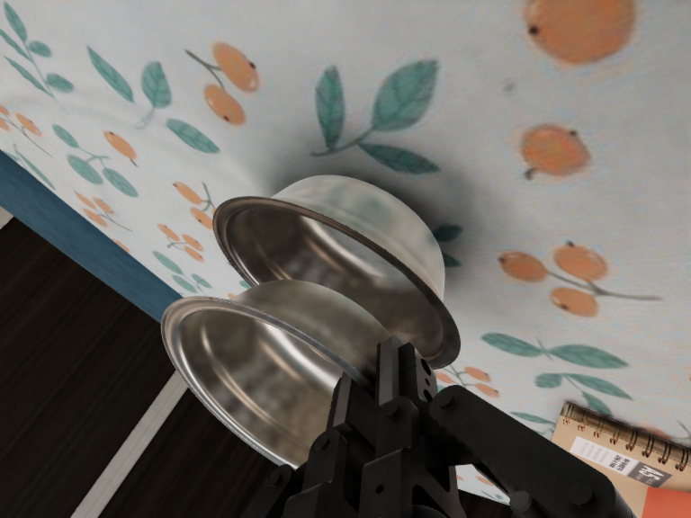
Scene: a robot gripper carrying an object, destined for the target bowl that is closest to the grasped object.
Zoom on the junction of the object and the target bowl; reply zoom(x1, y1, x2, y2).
zoom(160, 110, 550, 500)
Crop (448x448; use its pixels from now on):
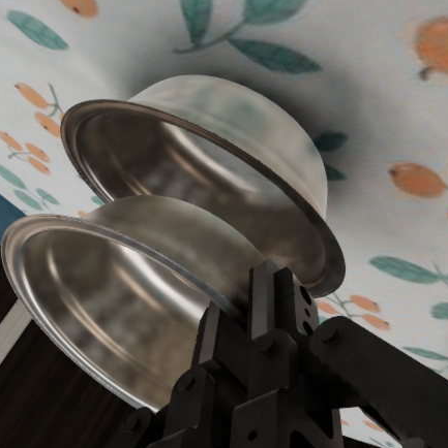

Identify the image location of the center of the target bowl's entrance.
(195, 211)

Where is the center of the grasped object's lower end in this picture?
(199, 261)

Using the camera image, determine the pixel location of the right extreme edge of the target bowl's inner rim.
(317, 284)

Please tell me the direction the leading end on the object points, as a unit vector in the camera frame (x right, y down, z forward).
[0.47, -0.62, 0.63]

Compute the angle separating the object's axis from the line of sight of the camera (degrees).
59.0

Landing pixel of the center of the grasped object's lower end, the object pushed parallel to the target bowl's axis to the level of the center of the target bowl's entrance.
(215, 233)

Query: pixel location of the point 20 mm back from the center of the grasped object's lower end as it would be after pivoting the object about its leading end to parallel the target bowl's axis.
(175, 301)

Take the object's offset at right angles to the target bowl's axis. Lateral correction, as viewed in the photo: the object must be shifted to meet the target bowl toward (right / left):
Left

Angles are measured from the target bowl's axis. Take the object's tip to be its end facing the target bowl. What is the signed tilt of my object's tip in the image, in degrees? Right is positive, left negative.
3.9°

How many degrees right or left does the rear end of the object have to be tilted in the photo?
3.9° right.

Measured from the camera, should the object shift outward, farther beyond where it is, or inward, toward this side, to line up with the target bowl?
Inward

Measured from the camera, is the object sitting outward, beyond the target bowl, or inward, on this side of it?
Outward

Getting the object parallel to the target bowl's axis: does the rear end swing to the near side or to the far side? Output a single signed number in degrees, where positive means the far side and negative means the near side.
12.7
